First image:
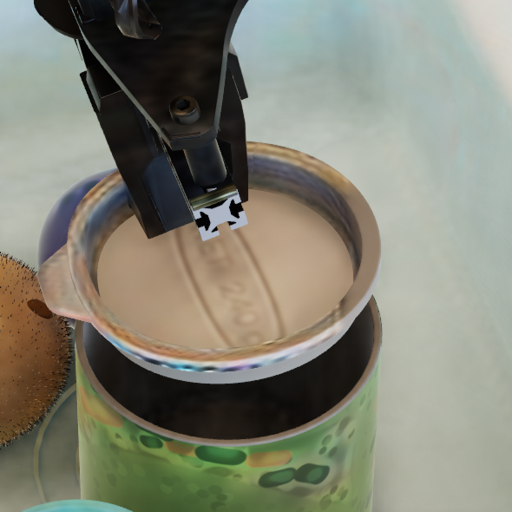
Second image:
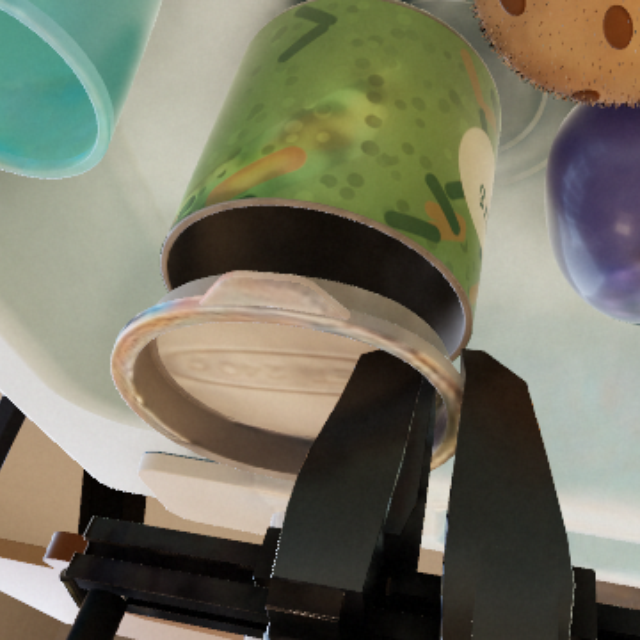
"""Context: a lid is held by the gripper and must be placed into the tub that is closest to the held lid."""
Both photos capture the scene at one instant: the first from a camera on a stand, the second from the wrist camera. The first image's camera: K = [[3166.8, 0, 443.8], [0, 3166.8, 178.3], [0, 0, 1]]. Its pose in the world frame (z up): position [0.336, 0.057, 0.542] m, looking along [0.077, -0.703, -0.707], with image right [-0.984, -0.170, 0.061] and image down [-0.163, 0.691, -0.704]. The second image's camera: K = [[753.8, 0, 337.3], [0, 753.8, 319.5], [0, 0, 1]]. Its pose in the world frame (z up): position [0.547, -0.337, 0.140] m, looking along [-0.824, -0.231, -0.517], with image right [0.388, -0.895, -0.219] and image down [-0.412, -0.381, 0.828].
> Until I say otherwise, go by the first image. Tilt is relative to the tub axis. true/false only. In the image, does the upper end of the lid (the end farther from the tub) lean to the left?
true

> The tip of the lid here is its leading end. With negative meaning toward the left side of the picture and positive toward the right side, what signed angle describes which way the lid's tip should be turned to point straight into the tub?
-4.1°

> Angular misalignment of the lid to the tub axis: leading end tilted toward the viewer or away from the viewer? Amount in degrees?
3.1° toward

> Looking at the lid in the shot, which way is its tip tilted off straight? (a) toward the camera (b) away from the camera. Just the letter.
a

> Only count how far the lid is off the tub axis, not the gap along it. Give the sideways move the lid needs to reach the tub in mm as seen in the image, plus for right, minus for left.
+1.3 mm

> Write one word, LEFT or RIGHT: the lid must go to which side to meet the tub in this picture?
RIGHT

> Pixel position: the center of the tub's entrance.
(229, 329)

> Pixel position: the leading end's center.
(223, 283)

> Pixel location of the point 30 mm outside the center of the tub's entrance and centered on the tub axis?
(231, 227)

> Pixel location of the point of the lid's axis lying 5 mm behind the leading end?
(222, 265)

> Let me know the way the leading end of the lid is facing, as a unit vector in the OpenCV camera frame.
[0.01, 0.74, 0.67]

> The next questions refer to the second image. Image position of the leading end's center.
(298, 363)

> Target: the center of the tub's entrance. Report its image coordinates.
(313, 307)

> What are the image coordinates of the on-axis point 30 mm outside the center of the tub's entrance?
(273, 446)

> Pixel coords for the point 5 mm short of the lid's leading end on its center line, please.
(293, 386)

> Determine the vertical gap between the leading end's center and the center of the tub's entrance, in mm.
13.6

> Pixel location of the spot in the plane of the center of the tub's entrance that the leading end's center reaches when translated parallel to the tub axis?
(315, 304)

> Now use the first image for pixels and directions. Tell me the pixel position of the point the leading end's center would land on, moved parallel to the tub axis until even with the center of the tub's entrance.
(222, 328)

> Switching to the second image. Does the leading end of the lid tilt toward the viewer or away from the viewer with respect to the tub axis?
Away

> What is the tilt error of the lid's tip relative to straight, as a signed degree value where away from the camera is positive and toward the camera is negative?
+4.0°

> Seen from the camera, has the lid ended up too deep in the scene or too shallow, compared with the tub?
Too shallow

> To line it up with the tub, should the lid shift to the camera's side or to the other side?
the other side
